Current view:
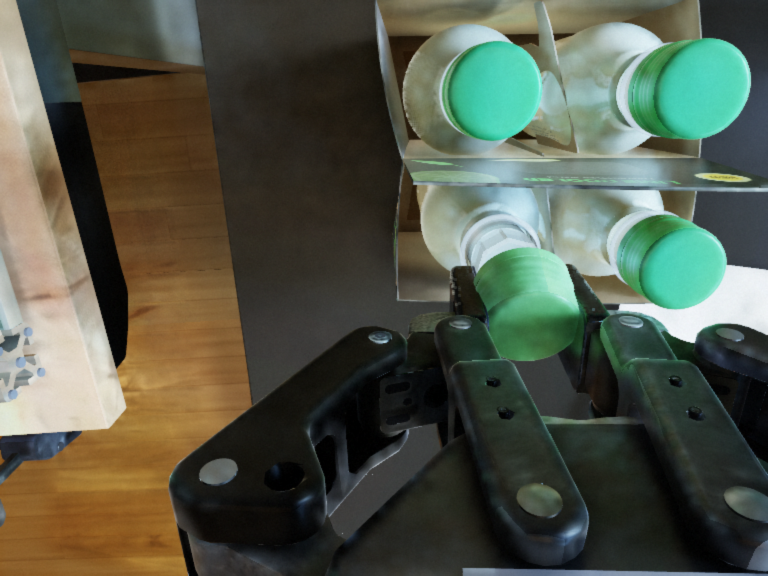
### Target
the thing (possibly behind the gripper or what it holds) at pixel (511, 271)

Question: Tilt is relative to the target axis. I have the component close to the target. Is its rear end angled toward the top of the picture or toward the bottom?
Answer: Bottom
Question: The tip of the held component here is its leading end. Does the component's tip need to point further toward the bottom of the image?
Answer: Yes
